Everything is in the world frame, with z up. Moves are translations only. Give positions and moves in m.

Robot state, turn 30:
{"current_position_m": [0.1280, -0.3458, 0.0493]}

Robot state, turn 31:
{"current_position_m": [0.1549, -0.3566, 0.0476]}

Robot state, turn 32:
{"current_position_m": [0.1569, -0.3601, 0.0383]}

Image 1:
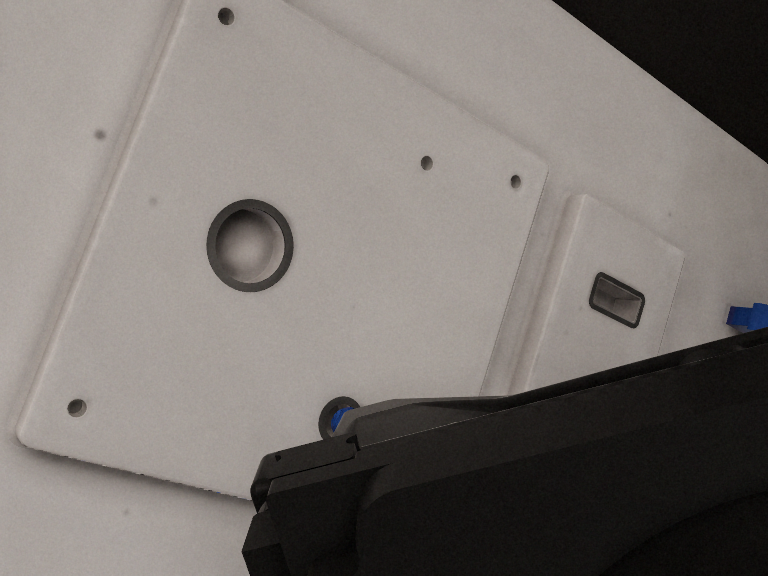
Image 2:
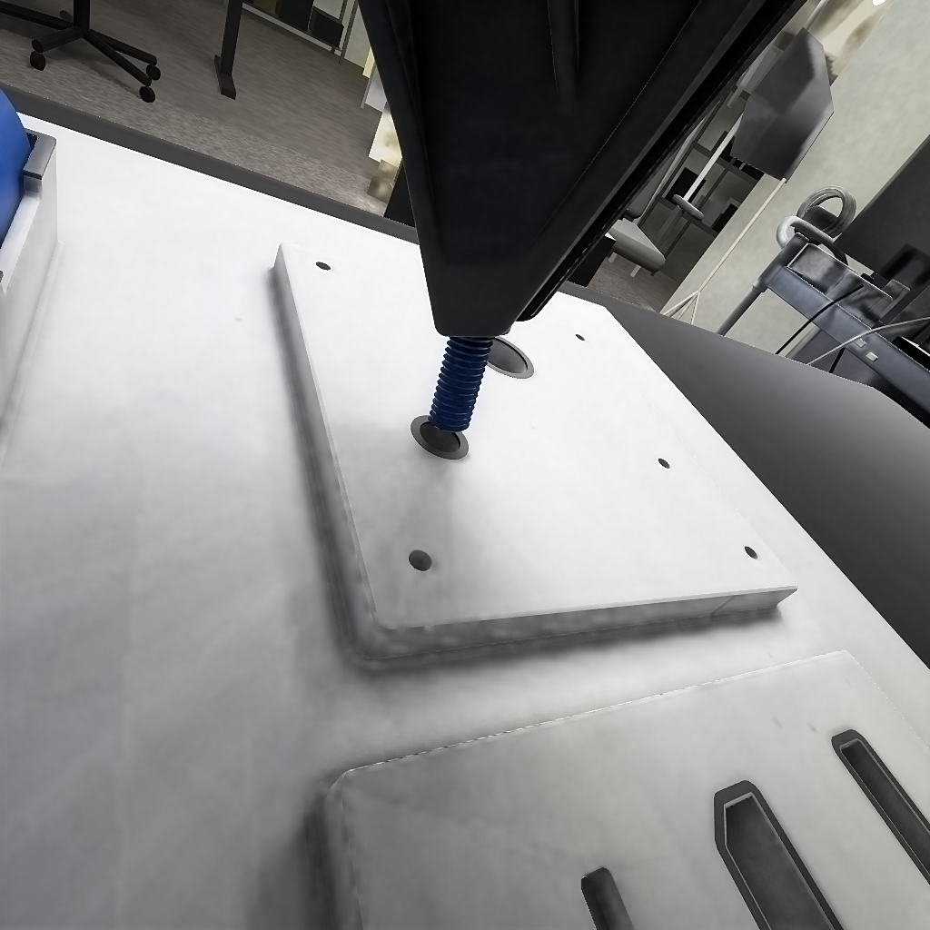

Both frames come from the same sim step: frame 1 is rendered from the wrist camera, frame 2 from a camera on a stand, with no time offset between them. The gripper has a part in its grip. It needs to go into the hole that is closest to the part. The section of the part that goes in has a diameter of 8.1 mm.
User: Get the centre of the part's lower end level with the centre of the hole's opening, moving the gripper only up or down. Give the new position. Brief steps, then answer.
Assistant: Now at [0.1569, -0.3601, 0.0383]
Move by [0.0000, 0.0000, -0.0034]
x: 0.1569 + 0.0000 = 0.1569
y: -0.3601 + 0.0000 = -0.3601
z: 0.0383 - 0.0034 = 0.0349
So: [0.1569, -0.3601, 0.0349]
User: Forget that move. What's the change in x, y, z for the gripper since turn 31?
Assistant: [0.0020, -0.0035, -0.0093]
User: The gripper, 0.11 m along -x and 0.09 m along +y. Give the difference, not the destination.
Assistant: [-0.1100, 0.0900, 0.0000]
